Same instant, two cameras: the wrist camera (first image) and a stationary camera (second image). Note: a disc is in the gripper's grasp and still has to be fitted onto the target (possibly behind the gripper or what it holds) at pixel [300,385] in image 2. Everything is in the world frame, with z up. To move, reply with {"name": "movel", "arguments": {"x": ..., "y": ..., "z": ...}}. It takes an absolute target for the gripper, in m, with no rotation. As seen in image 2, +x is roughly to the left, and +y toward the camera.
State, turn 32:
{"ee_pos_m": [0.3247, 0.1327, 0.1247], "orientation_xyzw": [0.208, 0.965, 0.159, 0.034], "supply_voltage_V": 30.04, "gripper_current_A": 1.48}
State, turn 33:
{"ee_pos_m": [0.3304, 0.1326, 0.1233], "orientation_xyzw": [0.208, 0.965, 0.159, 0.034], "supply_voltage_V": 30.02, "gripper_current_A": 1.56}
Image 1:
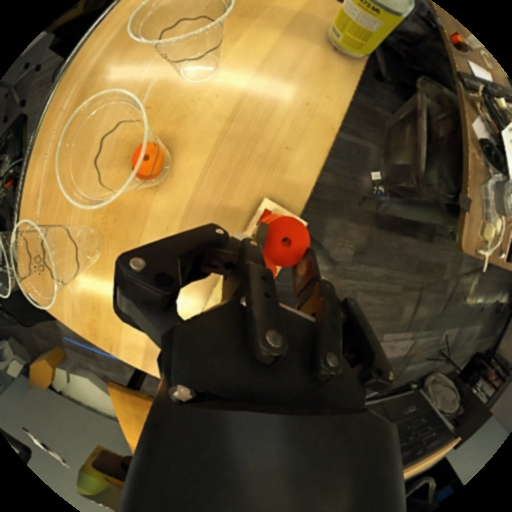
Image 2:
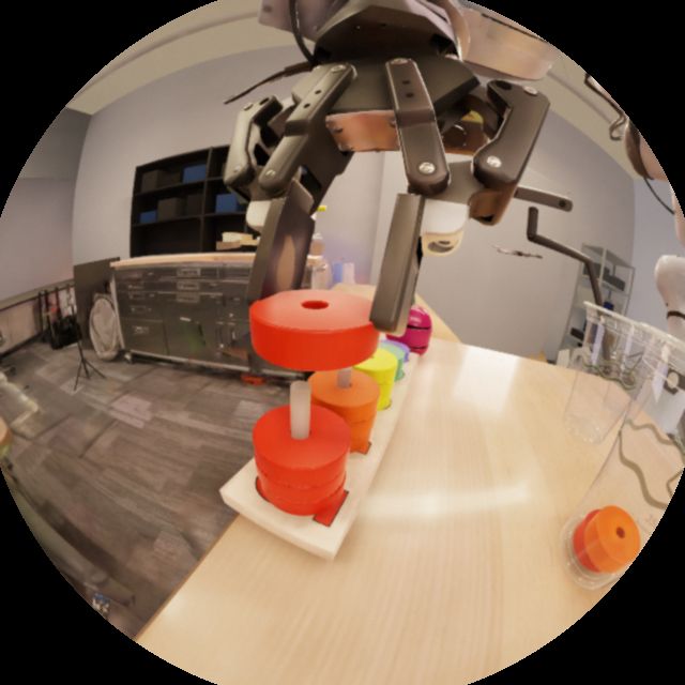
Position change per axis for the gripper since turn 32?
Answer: [0.0057, -0.0001, -0.0014]
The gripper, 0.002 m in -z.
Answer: {"name": "movel", "arguments": {"x": 0.3304, "y": 0.1326, "z": 0.1213}}
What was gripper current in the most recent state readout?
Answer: 1.56 A
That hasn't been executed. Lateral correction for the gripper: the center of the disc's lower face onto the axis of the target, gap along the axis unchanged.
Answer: {"name": "movel", "arguments": {"x": 0.3343, "y": 0.1314, "z": 0.1233}}
